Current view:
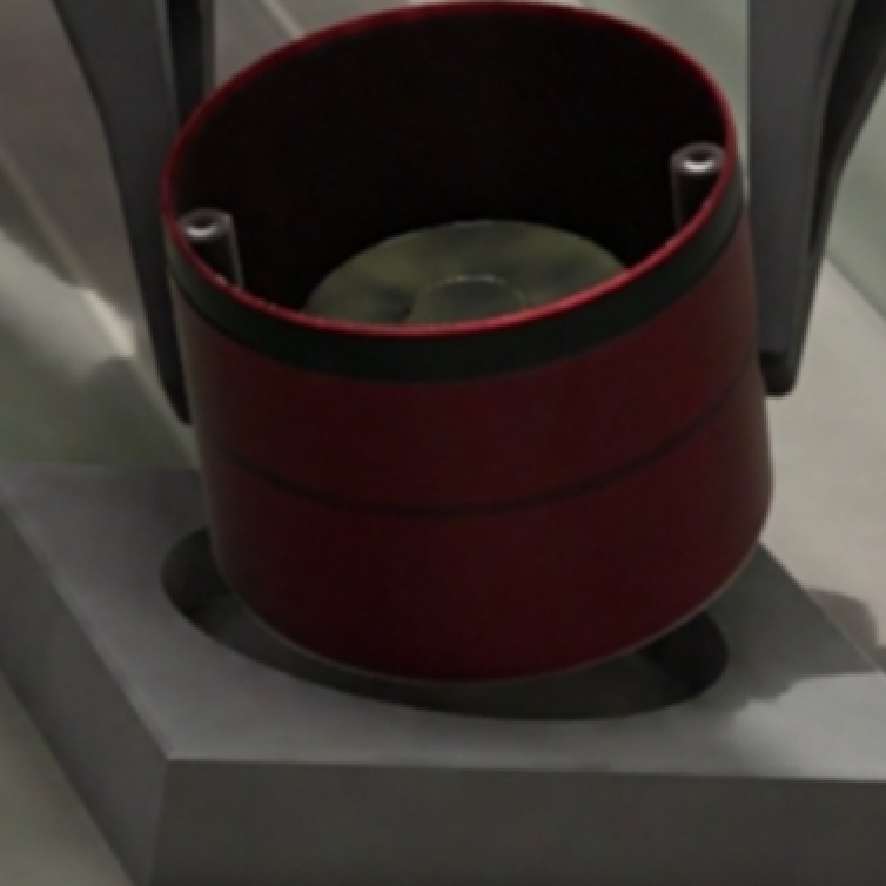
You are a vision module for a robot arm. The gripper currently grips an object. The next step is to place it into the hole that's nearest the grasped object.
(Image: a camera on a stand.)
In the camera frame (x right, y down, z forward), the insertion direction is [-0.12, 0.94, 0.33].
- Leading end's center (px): (491, 511)
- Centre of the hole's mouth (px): (443, 610)
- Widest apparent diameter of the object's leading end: 562 px
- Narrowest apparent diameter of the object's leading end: 342 px
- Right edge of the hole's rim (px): (728, 657)
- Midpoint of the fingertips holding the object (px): (477, 396)
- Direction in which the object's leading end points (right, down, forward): [0.16, 0.79, 0.59]
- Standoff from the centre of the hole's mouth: 13.8 mm
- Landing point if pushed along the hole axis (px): (474, 619)
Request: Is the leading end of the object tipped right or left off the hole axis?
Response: Right
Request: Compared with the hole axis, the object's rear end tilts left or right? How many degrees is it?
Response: Left, 13 degrees
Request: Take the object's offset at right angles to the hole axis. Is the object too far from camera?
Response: No
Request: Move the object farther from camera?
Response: Yes
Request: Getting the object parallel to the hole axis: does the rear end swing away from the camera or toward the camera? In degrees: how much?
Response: Away, 20 degrees
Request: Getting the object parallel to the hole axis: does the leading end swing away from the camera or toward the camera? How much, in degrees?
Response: Toward, 20 degrees
